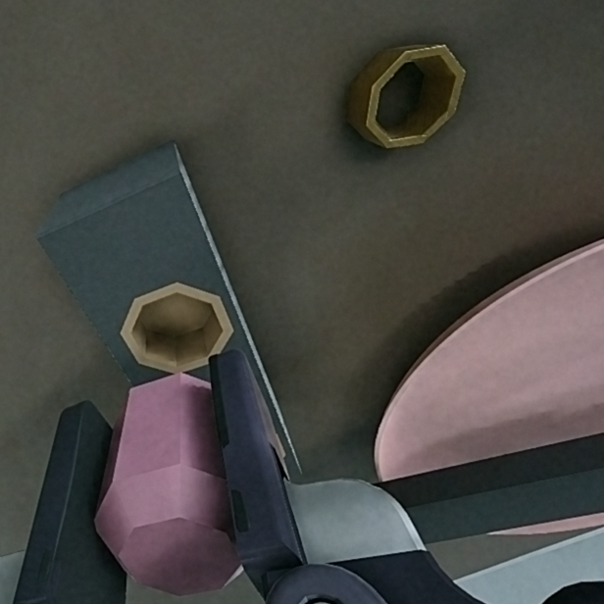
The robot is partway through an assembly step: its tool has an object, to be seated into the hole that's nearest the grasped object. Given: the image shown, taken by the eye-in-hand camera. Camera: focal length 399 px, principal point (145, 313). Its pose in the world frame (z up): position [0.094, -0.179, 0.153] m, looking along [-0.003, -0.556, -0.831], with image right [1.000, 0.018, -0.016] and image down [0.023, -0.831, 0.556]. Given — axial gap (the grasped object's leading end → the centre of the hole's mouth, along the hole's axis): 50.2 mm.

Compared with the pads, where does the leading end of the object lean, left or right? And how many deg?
0°
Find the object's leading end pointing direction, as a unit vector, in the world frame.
[0.07, -0.14, -0.99]
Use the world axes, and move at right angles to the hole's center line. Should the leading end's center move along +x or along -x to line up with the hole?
+x
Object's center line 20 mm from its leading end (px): (179, 504)
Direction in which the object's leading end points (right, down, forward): [0.08, -0.43, 0.90]
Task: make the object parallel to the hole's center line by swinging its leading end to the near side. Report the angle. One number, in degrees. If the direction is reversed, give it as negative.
9
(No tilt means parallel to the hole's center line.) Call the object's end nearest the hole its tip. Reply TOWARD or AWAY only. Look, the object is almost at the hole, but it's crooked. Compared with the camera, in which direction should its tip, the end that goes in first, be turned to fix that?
TOWARD
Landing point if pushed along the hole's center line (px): (171, 307)
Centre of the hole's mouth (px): (176, 331)
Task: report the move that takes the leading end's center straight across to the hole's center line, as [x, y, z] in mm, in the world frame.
[2.3, -10.1, 0.0]
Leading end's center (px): (180, 428)
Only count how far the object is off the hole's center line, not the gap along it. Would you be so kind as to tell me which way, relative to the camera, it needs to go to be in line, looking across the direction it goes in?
Away from the camera
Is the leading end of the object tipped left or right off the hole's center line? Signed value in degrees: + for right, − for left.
3
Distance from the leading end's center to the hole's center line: 10 mm
